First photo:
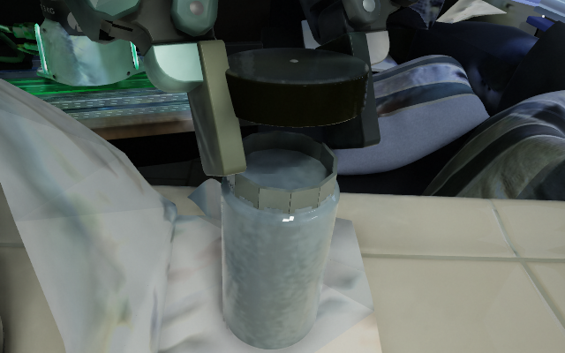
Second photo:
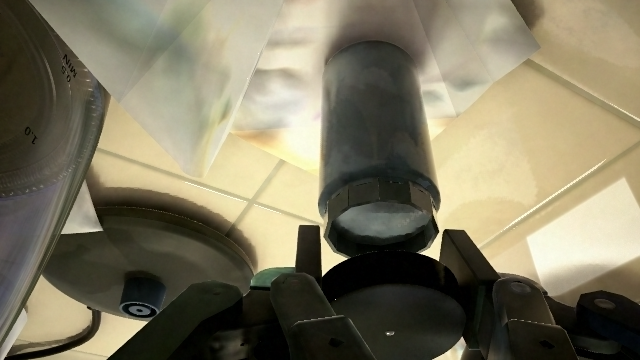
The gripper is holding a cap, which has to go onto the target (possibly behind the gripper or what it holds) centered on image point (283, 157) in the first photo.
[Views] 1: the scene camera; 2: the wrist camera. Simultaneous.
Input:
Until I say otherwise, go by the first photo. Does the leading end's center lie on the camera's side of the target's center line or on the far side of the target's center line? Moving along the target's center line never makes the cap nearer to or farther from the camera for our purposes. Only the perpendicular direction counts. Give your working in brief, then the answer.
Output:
The first photo: leading end at [292, 101], target at [283, 157]
The second photo: leading end at [385, 296], target at [381, 234]
Let g be the gap along the axis, d the offset away from the first photo's camera, and s the offset to the right in the first photo
s ≈ 1.3 mm
In the first photo it looks 17.5 mm out along the axis: 0.84 g + 0.54 d = 17.5
In the second photo it looks 19.1 mm out along the axis: 0.83 g - 0.42 d + 0.37 s = 19.1
Solving: g = 21.7 mm, d = -1.4 mm
So: Camera's side

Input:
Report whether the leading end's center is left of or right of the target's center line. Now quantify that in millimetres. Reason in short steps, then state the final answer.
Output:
Leading end at [292, 101], target at [283, 157]
Gap along the axis ≈ 21.8 mm
Pushed straight on, it lands at [287, 160]
Its miss has a component of 3.9 px right
Scale that way ≈ 2.93 px/mm
Offset = 3.9 / 2.93 = 1.3 mm
So: Right, 1.3 mm

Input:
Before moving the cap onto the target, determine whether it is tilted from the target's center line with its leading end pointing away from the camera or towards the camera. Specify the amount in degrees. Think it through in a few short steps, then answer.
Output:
If it were straight, the cap would be seen about 65° from end-on
It's seen about 72° from end-on
Its rear end leans 72 - 65 = 7° away from the camera, so its leading end points towards the camera
So: Towards, 7°
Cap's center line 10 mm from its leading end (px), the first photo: [293, 69]
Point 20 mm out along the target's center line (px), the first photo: [288, 104]
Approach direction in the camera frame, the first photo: [-0.07, 0.81, 0.58]
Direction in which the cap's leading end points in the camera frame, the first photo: [-0.02, 0.88, 0.47]
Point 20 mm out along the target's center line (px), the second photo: [384, 288]
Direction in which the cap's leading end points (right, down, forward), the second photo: [0.00, -0.66, 0.75]
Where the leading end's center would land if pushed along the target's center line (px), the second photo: [381, 237]

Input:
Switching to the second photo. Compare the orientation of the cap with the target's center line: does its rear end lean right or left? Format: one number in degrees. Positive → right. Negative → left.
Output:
+2

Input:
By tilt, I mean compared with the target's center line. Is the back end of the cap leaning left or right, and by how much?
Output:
Right, 2°

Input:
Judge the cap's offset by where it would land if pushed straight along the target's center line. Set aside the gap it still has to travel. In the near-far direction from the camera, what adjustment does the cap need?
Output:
Move it nearer the camera.

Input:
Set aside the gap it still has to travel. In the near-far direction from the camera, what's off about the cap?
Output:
It's too far from the camera.
